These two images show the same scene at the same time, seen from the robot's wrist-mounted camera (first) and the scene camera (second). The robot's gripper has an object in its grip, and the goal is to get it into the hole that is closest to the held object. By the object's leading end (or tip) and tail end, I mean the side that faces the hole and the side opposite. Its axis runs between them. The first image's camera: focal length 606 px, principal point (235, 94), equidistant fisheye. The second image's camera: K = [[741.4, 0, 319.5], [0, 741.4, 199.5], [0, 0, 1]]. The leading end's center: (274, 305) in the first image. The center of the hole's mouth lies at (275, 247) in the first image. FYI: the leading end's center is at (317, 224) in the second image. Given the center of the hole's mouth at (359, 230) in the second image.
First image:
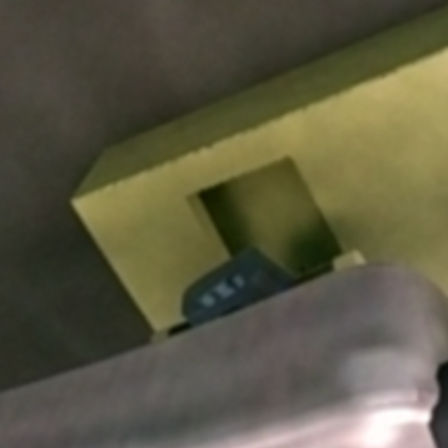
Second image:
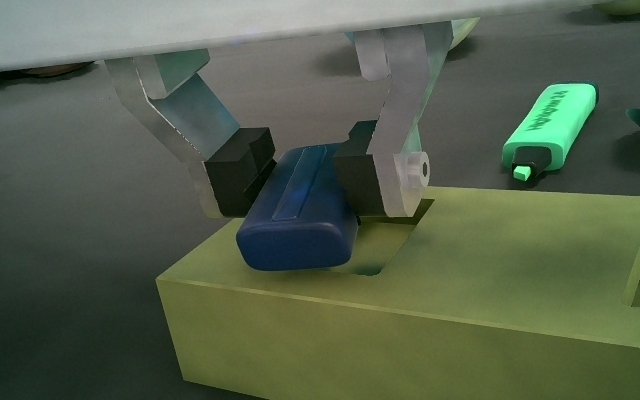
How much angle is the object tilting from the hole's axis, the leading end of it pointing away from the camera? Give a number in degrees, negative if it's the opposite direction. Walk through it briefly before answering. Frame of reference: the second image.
Leading end at (317, 224)
10 mm back along its center line: (307, 189)
If it were straight, that would be at (310, 186)
The difference has a component of 2.2 px toward the camera
At about 1.54 px/mm, that's 2.2 / 1.54 = 1.4 mm
Its tail end leans asin(1.4 / 10) = 8° that way, so its leading end points away from the camera
So: 8
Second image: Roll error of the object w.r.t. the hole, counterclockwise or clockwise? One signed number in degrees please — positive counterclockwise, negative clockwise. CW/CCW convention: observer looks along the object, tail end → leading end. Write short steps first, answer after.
Across its leading end, its midline runs from (273, 228) to (362, 220)
Matched to the hole, that would run from (277, 221) to (359, 227)
So it's rolled about 15° counterclockwise
So: 15
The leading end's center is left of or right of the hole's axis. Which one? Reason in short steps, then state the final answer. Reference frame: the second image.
Leading end at (317, 224), hole at (359, 230)
Gap along the axis ≈ 6.7 mm
Pushed straight in, it lands at (321, 248)
Its miss has a component of 40.2 px left
Scale that way ≈ 3.98 px/mm
Offset = 40.2 / 3.98 = 10.1 mm
So: left
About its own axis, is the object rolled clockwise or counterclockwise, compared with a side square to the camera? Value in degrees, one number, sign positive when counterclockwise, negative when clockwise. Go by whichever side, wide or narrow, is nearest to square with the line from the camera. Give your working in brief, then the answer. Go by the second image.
Across its leading end, its midline runs from (273, 228) to (362, 220)
Square to the camera, that would run from (271, 237) to (362, 211)
So it's rolled about 21° clockwise
So: -21
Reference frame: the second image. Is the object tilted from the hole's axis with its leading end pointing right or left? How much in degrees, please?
right, 5 degrees
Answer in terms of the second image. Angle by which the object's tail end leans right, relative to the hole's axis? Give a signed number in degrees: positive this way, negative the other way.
-5
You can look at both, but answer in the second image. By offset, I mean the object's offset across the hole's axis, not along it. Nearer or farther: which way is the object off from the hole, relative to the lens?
Nearer
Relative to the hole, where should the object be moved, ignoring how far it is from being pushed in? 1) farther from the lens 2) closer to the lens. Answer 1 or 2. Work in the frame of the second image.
1
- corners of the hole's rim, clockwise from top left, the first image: (181, 196), (297, 152), (361, 292), (256, 326)
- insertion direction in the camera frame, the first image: [0.08, -0.33, 0.94]
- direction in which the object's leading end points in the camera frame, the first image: [0.01, -0.46, 0.89]
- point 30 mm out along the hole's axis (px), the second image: (341, 118)
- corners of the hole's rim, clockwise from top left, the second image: (268, 264), (345, 194), (441, 199), (376, 276)
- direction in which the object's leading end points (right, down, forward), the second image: [0.23, 0.83, 0.50]
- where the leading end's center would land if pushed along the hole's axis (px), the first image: (274, 288)
